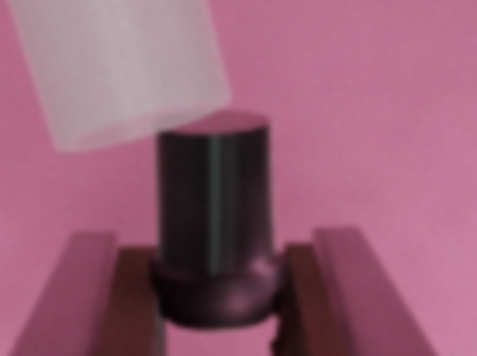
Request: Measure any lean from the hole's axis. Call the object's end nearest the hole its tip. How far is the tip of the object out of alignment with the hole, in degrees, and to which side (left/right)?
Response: 13.0 degrees, right

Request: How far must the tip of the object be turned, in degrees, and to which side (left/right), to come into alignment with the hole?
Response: 13.0 degrees, left

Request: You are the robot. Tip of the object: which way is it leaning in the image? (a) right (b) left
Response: a

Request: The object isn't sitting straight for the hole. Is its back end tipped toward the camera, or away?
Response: Away

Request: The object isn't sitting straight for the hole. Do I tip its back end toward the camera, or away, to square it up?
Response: Toward

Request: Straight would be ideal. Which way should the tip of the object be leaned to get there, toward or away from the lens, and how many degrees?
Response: Away from the lens, 4.0°

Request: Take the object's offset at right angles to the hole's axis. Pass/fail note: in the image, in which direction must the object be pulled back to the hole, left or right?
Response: Left

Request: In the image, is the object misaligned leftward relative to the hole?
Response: No

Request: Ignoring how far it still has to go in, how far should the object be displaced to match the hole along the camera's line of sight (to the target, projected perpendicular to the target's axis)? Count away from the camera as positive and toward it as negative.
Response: -7.2 mm
